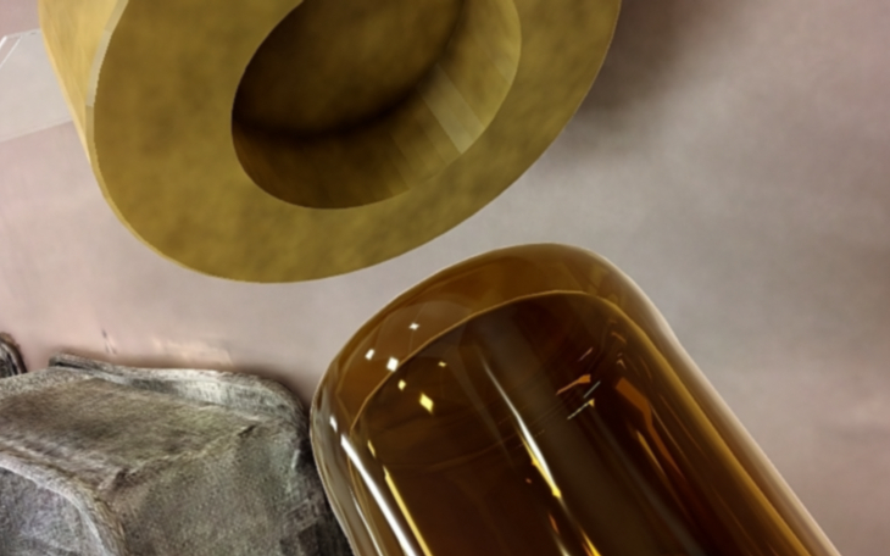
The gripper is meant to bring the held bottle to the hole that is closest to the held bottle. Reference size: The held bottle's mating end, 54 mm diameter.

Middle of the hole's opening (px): [385, 97]
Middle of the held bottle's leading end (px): [464, 352]
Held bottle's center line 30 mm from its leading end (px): [562, 524]
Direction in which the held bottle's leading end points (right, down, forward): [-0.43, -0.72, 0.54]
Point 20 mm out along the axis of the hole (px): [437, 177]
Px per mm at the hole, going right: 5.8
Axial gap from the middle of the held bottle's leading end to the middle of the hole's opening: 48 mm
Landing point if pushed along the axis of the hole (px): [338, 141]
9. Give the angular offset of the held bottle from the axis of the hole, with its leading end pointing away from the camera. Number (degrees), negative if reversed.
5
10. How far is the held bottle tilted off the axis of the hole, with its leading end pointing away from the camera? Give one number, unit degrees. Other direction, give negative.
5
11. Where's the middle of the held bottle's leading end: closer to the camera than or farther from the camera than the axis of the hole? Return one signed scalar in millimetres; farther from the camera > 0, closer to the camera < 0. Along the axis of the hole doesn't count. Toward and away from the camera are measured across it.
3
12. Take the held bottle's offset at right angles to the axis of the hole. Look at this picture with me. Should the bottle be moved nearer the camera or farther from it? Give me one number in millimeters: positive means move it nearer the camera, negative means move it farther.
+3 mm
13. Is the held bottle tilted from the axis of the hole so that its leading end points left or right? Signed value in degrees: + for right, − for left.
1
